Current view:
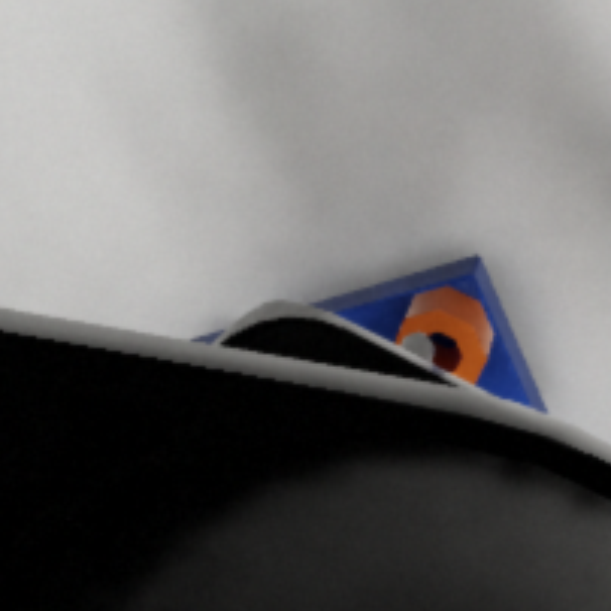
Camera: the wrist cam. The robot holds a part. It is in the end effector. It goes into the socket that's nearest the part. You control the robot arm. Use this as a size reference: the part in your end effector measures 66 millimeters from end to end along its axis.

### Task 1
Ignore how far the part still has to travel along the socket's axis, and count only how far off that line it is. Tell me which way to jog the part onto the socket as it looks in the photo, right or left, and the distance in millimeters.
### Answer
Right, 4.8 millimeters
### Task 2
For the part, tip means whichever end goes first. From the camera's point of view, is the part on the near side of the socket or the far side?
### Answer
The near side.
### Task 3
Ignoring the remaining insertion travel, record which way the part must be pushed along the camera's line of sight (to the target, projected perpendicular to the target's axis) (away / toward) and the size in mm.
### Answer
Away, 8.4 mm
